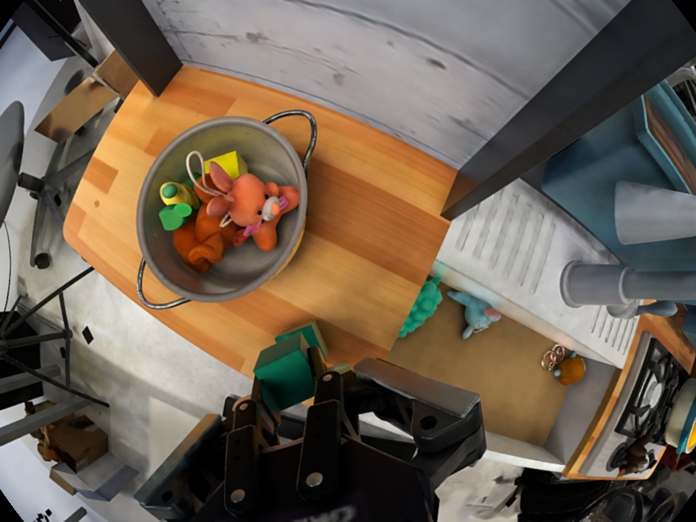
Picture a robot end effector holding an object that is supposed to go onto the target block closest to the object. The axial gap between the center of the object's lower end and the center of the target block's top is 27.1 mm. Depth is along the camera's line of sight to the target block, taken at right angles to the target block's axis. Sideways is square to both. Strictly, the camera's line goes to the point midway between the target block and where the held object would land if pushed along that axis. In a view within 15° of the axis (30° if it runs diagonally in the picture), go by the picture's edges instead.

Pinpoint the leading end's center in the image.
x=291, y=360
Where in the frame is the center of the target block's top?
x=300, y=350
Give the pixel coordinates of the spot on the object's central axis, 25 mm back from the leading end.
x=289, y=378
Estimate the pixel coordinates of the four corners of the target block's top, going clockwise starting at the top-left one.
x=274, y=338, x=311, y=324, x=326, y=361, x=289, y=374
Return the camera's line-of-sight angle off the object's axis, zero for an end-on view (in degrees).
24.6 deg
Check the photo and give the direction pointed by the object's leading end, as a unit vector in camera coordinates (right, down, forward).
[-0.14, -0.08, 0.99]
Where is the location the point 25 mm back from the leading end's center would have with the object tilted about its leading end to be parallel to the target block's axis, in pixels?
x=284, y=372
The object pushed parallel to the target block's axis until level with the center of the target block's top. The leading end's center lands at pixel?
x=297, y=349
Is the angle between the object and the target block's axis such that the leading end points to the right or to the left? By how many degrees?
left, 9.7 deg
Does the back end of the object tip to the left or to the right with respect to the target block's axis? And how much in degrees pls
right, 9.7 deg
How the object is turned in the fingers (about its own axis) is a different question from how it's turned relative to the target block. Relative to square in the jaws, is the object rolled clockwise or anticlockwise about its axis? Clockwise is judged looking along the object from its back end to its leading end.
anticlockwise
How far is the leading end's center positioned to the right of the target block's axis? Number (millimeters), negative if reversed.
-2
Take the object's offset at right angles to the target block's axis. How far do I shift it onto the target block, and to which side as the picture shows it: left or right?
2 mm to the right
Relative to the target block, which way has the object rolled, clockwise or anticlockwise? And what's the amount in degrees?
anticlockwise, 6.1 deg
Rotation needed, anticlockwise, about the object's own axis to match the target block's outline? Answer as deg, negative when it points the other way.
-6.1
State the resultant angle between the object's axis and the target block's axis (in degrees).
10.3 deg
